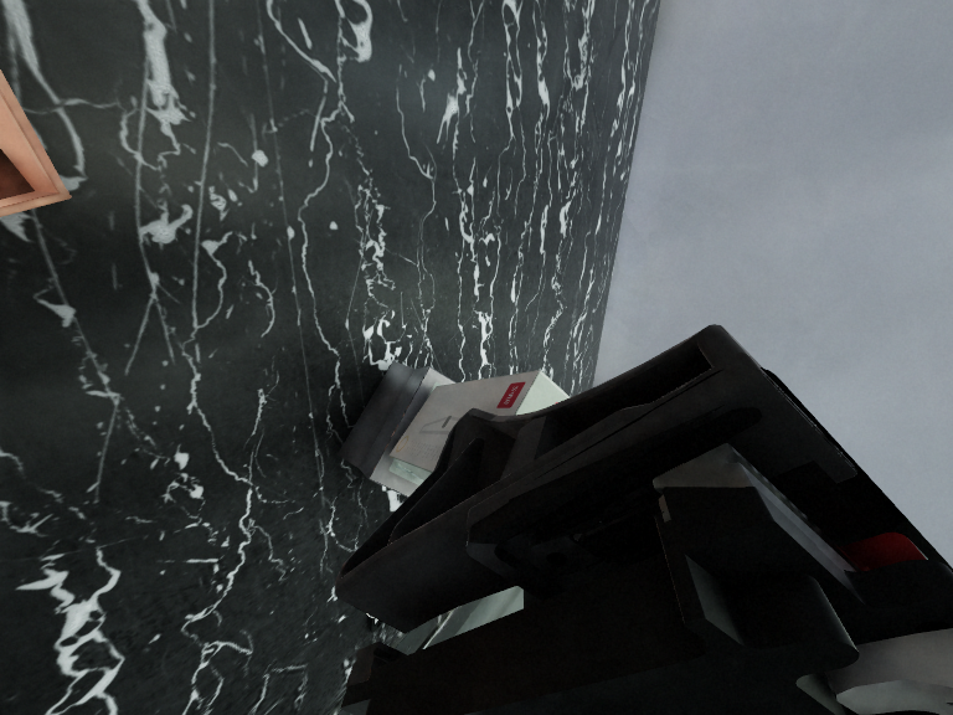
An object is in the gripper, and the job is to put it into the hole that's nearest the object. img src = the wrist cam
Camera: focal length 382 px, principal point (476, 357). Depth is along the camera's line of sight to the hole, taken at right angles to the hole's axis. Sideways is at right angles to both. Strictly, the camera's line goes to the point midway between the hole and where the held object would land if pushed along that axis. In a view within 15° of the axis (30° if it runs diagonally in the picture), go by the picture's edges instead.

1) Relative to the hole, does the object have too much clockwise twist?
Yes.
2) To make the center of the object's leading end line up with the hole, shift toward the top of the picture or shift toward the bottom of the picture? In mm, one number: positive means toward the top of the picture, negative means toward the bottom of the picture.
-1
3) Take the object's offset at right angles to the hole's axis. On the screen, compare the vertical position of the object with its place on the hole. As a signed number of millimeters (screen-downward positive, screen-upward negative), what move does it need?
+1 mm
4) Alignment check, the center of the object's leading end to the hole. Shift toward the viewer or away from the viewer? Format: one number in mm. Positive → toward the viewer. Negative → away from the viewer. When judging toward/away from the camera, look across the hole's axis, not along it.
-7
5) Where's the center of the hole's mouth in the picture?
(439, 439)
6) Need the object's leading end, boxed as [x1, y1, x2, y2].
[388, 385, 474, 485]
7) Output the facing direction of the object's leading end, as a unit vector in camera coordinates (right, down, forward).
[-0.47, 0.12, 0.88]
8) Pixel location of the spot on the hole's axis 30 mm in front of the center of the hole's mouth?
(457, 444)
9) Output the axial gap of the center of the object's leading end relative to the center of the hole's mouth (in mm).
6 mm
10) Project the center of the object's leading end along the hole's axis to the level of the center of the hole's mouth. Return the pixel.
(430, 433)
